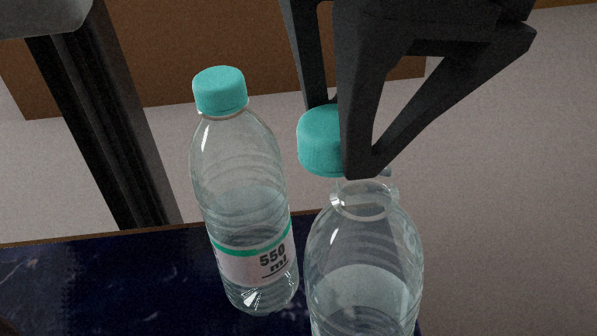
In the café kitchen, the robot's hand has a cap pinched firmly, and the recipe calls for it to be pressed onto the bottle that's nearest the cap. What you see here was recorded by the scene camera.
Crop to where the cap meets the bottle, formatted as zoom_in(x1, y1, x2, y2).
zoom_in(210, 80, 430, 300)
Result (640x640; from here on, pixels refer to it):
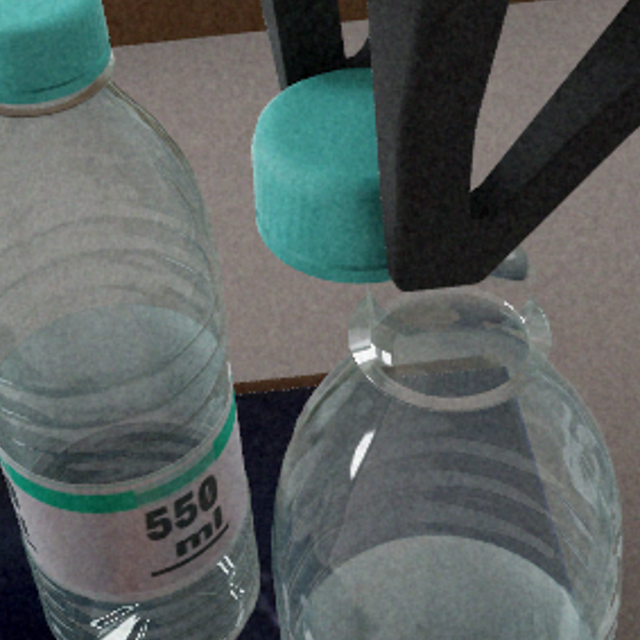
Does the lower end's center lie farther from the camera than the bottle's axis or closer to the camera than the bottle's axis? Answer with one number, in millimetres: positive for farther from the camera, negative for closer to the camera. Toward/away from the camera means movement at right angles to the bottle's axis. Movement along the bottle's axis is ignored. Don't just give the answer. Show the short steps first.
Lower end at (361, 212), bottle at (448, 330)
Gap along the axis ≈ 24.2 mm
Pushed straight on, it lands at (365, 328)
Its miss has a component of 2.0 px farther from the camera
Scale that way ≈ 4.41 px/mm
Offset = 2.0 / 4.41 = 0.5 mm
So: +0.5
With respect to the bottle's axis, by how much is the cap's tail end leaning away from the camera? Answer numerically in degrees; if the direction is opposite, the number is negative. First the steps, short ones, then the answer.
Lower end at (361, 212)
10 mm back along its center line: (360, 159)
If it were straight, that would be at (359, 159)
The difference has a component of 0.3 px closer to the camera
At about 4.25 px/mm, that's 0.3 / 4.25 = 0.1 mm
Its tail end leans asin(0.1 / 10) = 1° that way, so its lower end points farther from the camera
So: -1
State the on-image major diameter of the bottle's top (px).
202 px
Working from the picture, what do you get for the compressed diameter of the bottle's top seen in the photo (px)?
140 px
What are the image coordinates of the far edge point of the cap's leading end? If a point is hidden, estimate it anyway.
(363, 148)
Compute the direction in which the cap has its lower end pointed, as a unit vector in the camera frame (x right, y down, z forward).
[0.07, 0.74, 0.67]
